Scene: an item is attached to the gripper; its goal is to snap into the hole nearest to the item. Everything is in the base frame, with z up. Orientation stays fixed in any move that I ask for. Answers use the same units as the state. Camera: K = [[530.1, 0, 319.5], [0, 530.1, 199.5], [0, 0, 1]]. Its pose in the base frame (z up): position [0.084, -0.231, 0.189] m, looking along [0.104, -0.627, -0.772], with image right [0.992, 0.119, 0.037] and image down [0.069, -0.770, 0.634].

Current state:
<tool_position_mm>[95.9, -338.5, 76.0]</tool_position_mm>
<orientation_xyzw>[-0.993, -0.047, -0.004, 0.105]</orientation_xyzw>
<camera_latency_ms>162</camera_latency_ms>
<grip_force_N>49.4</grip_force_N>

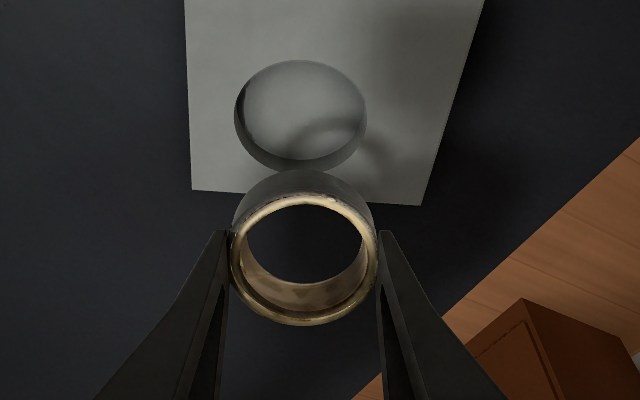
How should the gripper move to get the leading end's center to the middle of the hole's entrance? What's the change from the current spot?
[-2.2, 17.4, -40.3]
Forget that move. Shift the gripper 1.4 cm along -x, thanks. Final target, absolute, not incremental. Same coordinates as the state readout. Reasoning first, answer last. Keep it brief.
Now at [95.9, -338.5, 76.0]
Move by [-14.0, 0.0, 0.0]
x: 95.9 - 14.0 = 81.9
y: -338.5 + 0.0 = -338.5
z: 76.0 + 0.0 = 76.0
Answer: [81.9, -338.5, 76.0]
